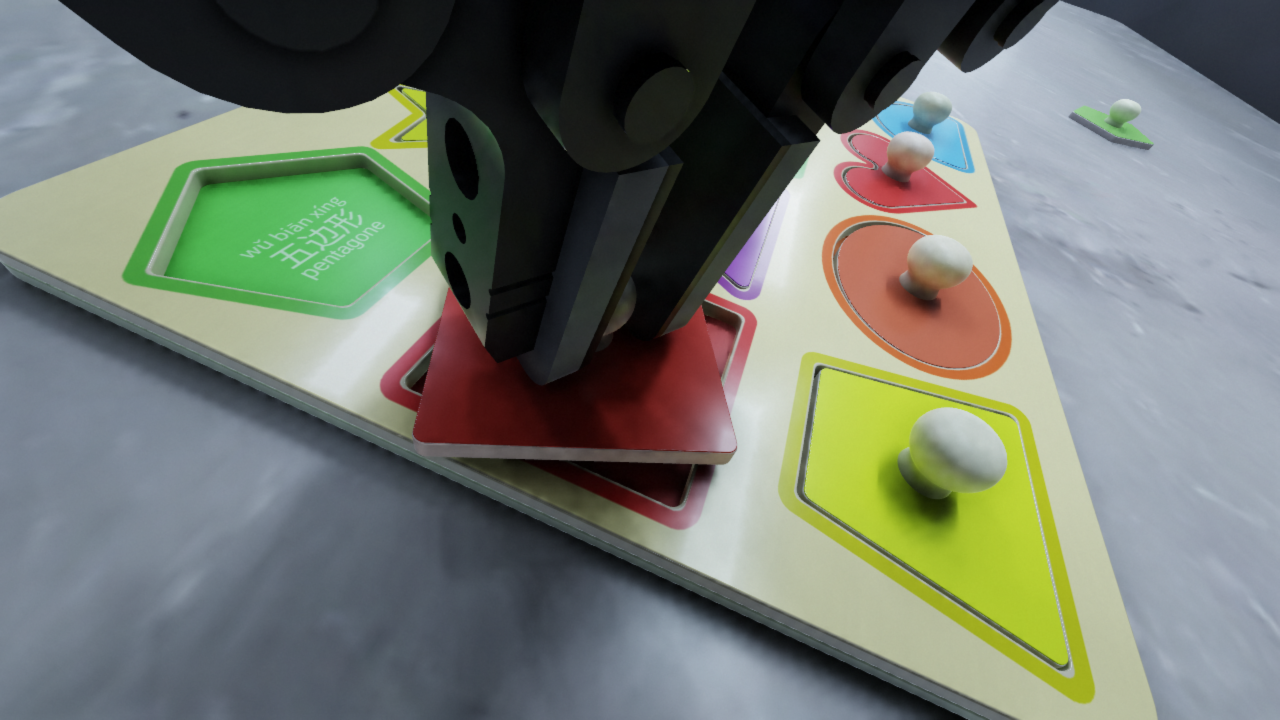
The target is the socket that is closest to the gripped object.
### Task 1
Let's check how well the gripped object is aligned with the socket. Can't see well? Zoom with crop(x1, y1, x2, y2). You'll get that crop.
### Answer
crop(290, 110, 880, 700)
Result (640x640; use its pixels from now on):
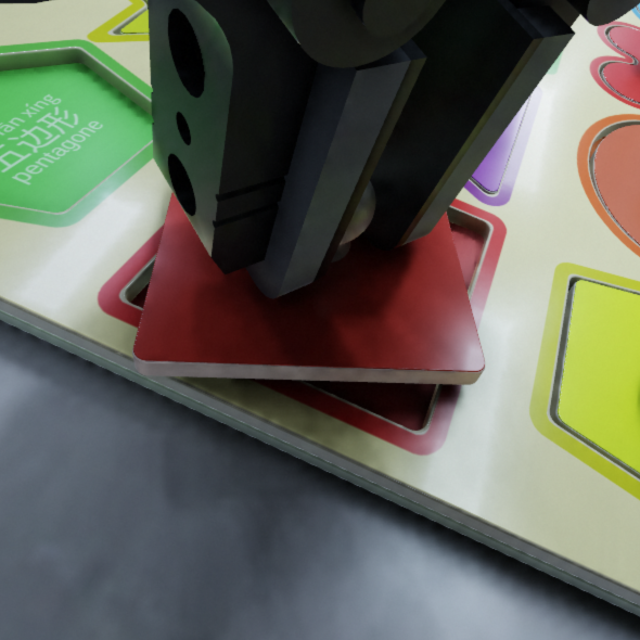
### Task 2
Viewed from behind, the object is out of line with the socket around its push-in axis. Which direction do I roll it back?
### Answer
Clockwise
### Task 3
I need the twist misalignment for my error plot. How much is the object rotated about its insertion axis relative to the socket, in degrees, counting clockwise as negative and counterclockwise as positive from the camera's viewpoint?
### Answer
25°
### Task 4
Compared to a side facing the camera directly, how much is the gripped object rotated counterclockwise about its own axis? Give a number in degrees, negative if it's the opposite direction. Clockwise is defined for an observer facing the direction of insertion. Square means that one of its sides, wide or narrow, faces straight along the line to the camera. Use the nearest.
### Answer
8
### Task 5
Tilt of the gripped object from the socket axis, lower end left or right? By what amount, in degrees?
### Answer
0°
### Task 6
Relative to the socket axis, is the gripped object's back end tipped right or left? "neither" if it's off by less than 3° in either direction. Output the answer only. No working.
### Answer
neither
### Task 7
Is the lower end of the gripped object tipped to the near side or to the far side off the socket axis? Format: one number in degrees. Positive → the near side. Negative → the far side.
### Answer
2
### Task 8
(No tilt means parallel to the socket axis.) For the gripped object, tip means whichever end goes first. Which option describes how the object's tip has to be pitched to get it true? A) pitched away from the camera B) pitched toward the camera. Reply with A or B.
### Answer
A
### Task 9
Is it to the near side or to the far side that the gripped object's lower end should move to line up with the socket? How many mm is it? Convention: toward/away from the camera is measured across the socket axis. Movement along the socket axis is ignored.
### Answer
3 mm to the far side
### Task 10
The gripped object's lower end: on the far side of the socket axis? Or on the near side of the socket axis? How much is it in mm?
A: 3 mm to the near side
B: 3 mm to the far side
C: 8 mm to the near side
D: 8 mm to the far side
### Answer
A
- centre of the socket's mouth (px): x=334, y=255
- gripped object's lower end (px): x=316, y=255
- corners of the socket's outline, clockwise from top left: x=273, y=132, x=493, y=224, x=424, y=436, x=117, y=297
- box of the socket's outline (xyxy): [117, 132, 493, 436]
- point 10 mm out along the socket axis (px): x=345, y=208
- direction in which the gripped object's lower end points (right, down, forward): [-0.21, 0.66, 0.72]
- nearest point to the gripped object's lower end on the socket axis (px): x=336, y=245
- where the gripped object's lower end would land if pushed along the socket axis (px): x=314, y=264
